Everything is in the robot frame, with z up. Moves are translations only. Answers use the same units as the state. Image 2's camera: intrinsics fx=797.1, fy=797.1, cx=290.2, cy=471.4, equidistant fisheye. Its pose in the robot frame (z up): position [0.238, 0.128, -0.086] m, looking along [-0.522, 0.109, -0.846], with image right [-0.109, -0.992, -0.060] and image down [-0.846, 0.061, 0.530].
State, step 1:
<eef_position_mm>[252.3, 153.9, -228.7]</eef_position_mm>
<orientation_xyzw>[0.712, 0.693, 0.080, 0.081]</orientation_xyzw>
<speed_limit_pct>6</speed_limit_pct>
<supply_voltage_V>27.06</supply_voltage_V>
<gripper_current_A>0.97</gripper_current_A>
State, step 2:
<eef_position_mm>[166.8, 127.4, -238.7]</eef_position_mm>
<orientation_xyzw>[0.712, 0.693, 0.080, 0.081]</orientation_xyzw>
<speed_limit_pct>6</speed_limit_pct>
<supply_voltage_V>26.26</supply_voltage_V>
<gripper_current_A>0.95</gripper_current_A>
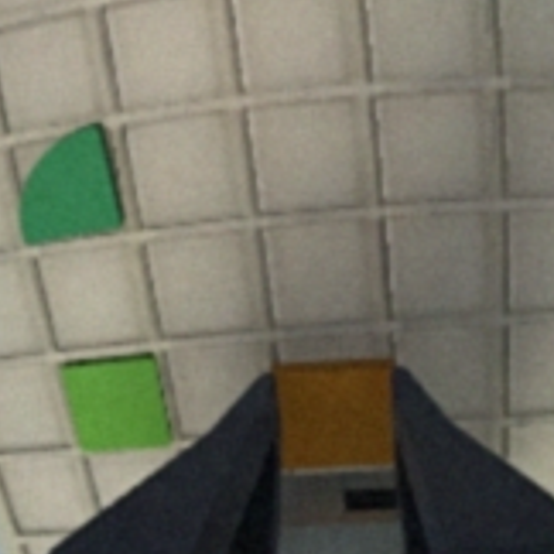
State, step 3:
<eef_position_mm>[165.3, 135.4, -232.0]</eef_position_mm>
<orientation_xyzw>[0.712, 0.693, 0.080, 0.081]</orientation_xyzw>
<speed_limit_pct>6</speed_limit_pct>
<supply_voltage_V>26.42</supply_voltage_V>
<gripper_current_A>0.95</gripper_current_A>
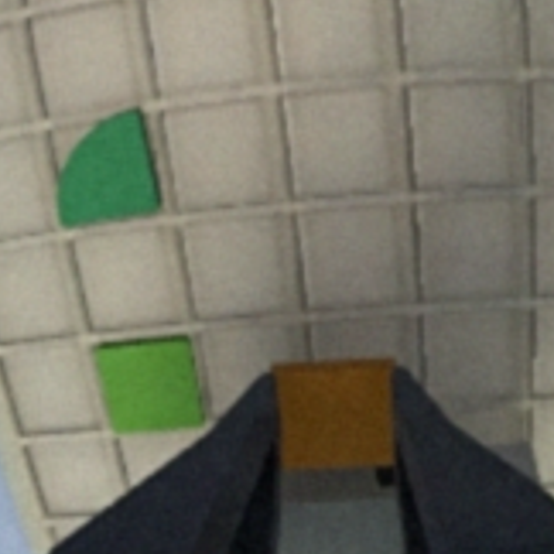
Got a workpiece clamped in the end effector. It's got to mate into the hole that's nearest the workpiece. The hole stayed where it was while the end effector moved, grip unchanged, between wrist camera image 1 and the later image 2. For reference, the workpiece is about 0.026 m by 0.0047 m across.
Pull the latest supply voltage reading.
26.42 V
